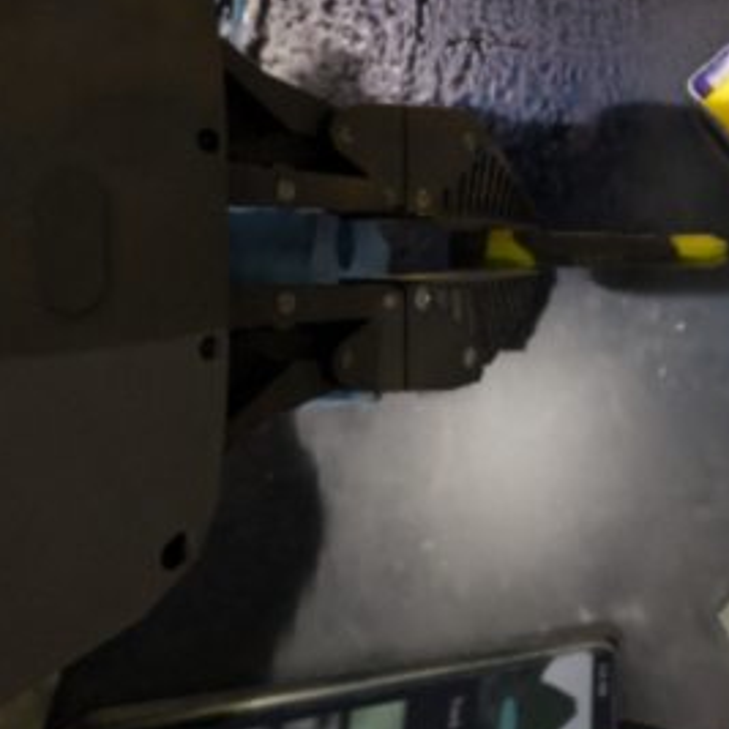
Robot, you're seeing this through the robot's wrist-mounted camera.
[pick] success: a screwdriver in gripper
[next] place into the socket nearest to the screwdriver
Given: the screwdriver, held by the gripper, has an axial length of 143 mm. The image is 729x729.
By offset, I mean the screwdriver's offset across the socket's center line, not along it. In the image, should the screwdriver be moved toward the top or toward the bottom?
Top
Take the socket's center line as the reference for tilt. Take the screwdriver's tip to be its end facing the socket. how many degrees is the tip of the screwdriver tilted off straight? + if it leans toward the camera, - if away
-7°
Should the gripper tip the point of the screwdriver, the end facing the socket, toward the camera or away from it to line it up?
Toward the camera
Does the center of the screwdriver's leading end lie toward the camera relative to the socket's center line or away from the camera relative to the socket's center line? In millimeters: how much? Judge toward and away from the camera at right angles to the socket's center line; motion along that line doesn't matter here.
Hard to tell from this view: probably between 4.0 mm toward and 7.0 mm away. I'd look again from closer, or from another side.
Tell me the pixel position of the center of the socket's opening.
(345, 243)
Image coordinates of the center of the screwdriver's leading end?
(454, 250)
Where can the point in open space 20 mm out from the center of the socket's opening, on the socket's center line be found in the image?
(413, 244)
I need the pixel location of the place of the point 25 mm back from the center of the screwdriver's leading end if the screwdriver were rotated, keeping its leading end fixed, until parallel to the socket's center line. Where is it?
(530, 250)
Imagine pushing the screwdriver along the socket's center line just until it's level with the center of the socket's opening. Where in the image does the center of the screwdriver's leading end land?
(349, 249)
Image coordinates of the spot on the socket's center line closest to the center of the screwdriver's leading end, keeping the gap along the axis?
(452, 244)
